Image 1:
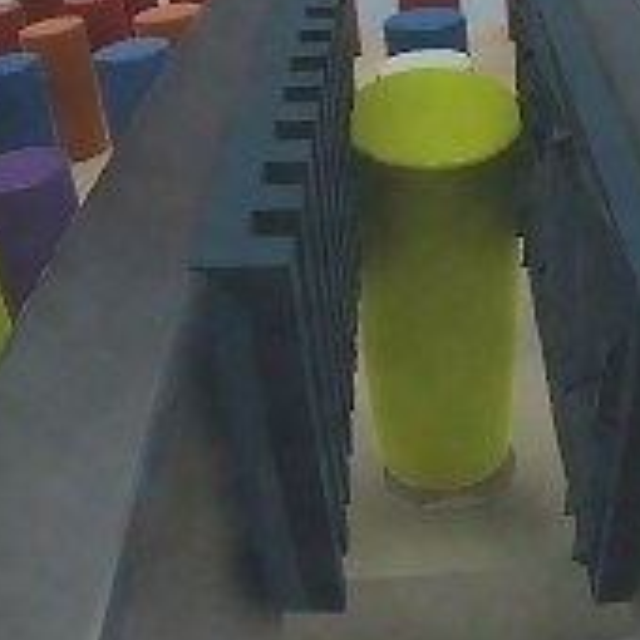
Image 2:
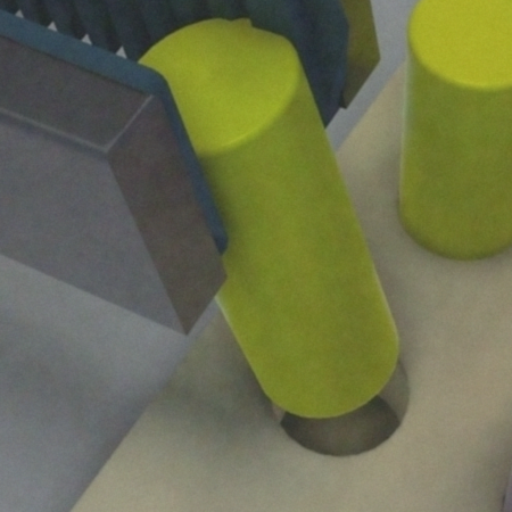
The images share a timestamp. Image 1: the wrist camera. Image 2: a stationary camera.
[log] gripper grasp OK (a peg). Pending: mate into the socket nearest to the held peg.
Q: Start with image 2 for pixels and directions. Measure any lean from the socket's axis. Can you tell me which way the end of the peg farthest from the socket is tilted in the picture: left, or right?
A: Left
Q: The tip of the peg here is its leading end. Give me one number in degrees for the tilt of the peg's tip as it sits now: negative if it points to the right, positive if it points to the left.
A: -12°
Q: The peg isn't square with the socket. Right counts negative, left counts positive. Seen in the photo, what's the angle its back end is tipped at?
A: 12°
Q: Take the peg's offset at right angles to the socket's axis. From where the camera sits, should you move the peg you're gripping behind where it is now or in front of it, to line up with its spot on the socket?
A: In front
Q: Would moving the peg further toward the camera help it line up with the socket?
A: Yes
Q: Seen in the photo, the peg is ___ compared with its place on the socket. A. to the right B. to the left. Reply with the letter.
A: B
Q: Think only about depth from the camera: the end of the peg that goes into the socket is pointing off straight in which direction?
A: Toward the camera
